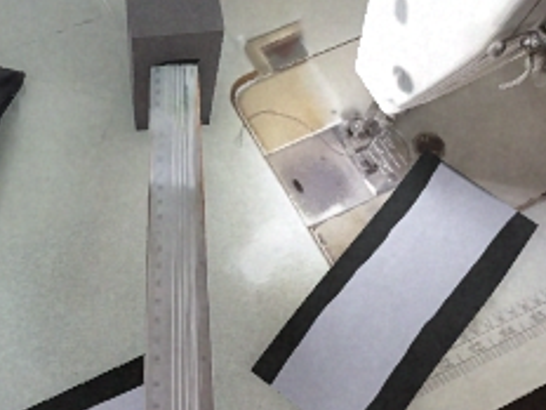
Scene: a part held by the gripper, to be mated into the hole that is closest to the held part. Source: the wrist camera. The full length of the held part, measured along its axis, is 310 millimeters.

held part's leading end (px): (174, 66)
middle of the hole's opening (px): (173, 62)
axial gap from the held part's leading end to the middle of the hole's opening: 2.5 mm
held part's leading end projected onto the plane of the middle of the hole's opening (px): (173, 63)
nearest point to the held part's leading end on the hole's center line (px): (174, 66)
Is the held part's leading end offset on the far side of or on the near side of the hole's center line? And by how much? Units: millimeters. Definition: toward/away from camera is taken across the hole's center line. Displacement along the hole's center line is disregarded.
0.1 mm to the far side
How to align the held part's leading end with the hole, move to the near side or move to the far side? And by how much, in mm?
0.1 mm to the near side
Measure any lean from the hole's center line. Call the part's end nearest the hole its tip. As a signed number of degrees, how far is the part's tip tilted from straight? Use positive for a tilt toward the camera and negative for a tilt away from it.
-14°
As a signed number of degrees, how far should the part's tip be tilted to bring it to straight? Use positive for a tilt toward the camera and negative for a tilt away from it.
+14°
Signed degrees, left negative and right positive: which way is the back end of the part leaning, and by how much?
-5°
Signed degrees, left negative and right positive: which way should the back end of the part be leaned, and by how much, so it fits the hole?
+5°
